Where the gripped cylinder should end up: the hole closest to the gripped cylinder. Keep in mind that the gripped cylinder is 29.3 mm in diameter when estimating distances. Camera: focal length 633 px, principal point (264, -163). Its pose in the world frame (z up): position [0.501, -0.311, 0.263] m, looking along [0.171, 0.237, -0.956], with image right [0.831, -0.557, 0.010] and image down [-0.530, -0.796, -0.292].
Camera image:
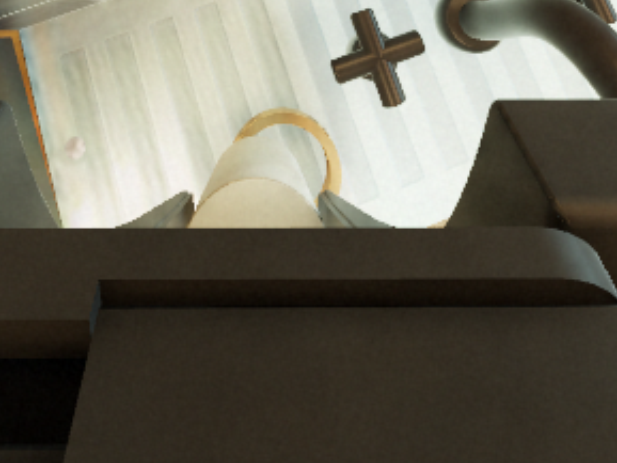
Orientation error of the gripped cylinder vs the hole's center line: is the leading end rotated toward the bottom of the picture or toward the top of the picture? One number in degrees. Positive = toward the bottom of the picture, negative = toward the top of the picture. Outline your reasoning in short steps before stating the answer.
Leading end at (256, 186)
50 mm back along its center line: (256, 219)
If it were straight, that would be at (256, 233)
The difference has a component of 13.9 px toward the top of the picture
At about 4.62 px/mm, that's 13.9 / 4.62 = 3.0 mm
Its tail end leans asin(3.0 / 50) = 3° that way, so its leading end points toward the bottom of the picture
Answer: 3
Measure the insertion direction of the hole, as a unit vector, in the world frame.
[0.00, 0.00, -1.00]
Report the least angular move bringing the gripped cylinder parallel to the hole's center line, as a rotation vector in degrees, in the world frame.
[3, -2, 0]
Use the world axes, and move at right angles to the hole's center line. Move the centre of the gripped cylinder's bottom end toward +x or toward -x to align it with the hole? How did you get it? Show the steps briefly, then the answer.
Move to the right ≈ 9.6 mm, along [0.83, -0.56, 0.00]
Move toward the bottom of the picture ≈ 0.7 mm, along [-0.56, -0.83, 0.00]
x: 9.6 × 0.83 + 0.7 × -0.56 = 7.6 mm
Answer: +x
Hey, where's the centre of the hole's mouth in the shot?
(284, 174)
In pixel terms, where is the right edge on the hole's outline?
(330, 174)
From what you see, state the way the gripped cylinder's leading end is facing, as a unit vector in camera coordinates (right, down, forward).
[-0.01, 0.35, 0.94]
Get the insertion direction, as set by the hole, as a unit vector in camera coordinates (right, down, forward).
[-0.01, 0.29, 0.96]
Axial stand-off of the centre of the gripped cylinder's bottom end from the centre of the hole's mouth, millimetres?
Can't tell exactly when looking along the axis: about 11 to 37 mm. A side view would help.
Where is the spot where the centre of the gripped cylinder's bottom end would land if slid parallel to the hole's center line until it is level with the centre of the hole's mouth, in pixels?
(257, 172)
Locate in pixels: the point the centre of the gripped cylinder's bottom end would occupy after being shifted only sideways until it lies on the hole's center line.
(287, 188)
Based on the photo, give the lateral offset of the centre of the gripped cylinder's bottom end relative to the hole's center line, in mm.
9.7
